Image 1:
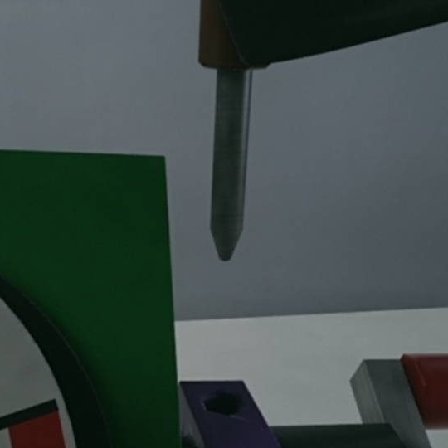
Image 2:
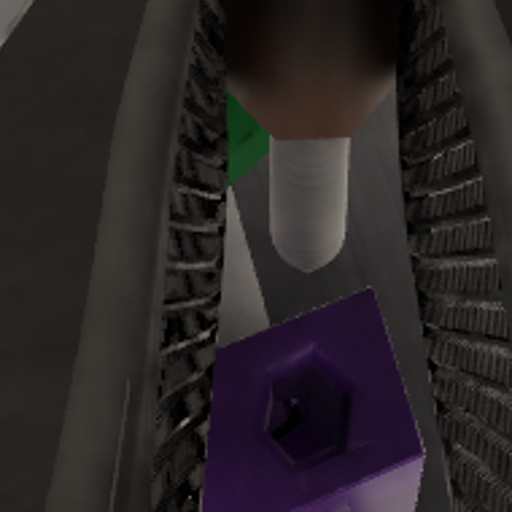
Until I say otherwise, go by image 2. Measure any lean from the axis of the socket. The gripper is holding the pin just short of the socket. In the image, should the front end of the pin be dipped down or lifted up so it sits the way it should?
up

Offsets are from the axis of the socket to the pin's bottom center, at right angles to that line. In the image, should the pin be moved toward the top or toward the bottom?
Bottom

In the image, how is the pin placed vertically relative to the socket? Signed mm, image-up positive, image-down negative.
+3 mm
